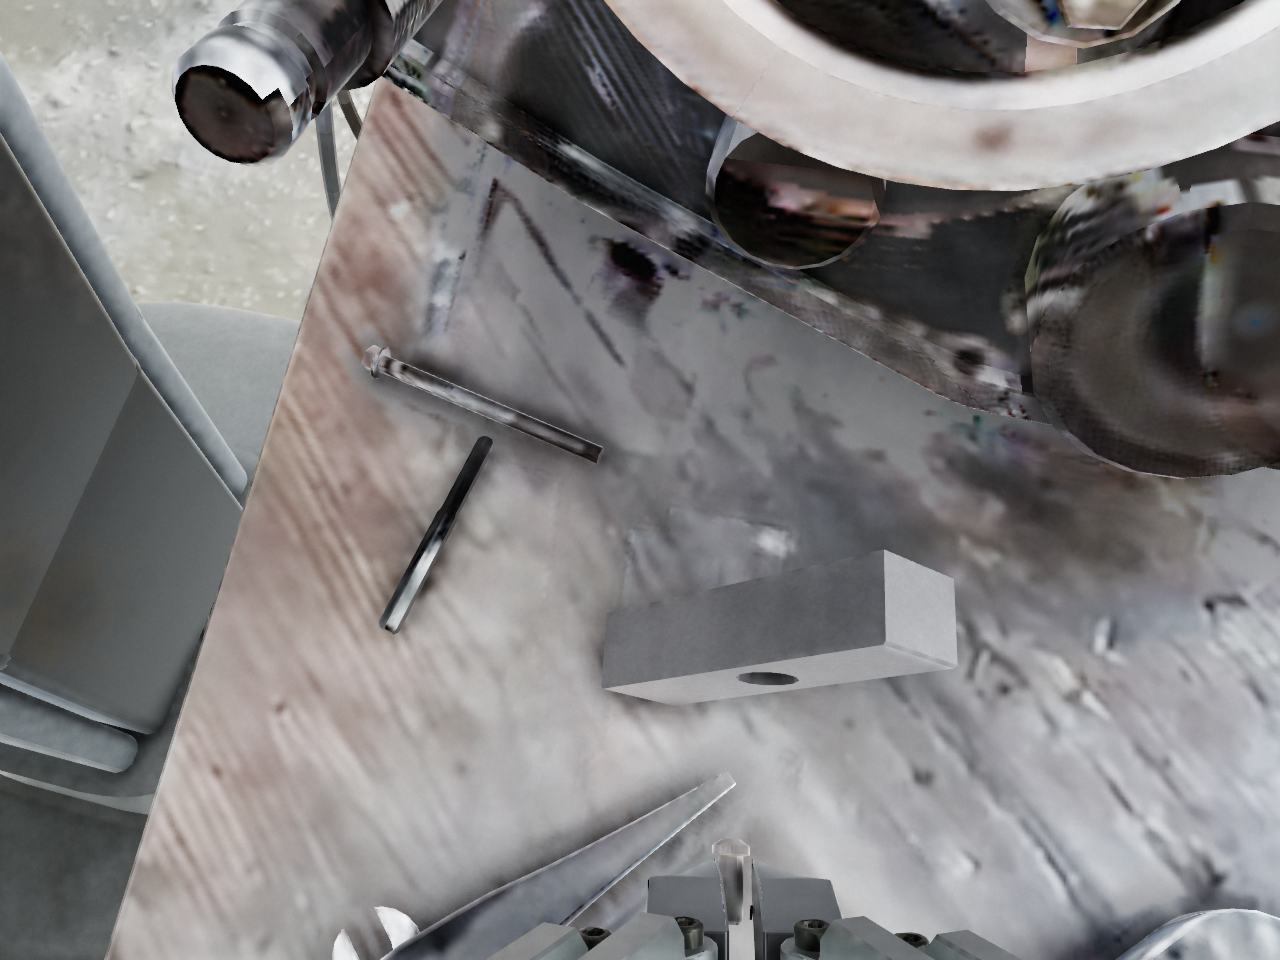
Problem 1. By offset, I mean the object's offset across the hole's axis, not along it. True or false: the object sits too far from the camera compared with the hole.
True

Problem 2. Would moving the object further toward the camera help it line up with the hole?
Yes

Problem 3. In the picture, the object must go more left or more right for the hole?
More right

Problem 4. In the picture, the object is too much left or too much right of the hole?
Too much left

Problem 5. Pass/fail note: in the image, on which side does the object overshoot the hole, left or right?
Left
